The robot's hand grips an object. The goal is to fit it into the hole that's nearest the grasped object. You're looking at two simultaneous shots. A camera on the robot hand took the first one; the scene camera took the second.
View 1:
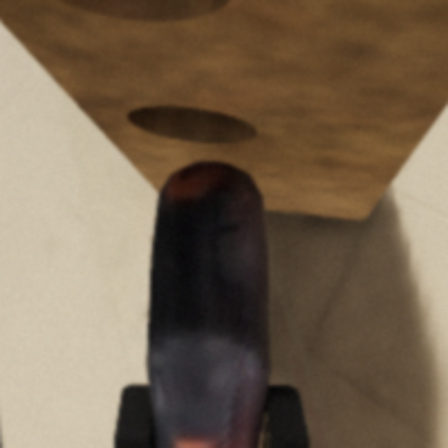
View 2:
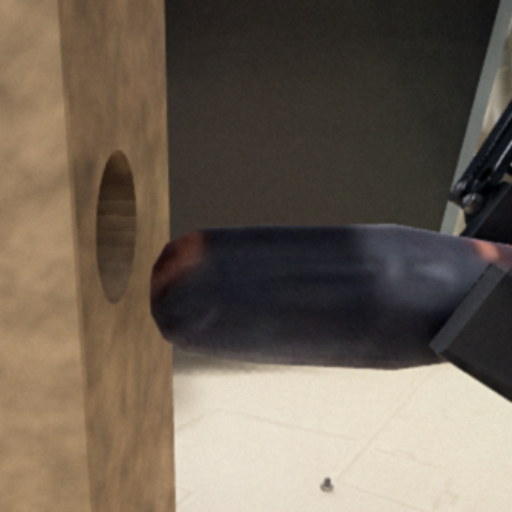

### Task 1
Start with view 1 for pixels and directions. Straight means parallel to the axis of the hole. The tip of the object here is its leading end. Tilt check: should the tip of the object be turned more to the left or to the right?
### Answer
right
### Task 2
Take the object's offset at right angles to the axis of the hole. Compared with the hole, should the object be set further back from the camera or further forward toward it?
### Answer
Further forward
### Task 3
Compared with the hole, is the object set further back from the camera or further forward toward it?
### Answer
Further back
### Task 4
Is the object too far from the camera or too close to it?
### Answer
Too far from the camera, by 13.5 mm.
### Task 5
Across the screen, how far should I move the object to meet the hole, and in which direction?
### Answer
5.2 mm to the left
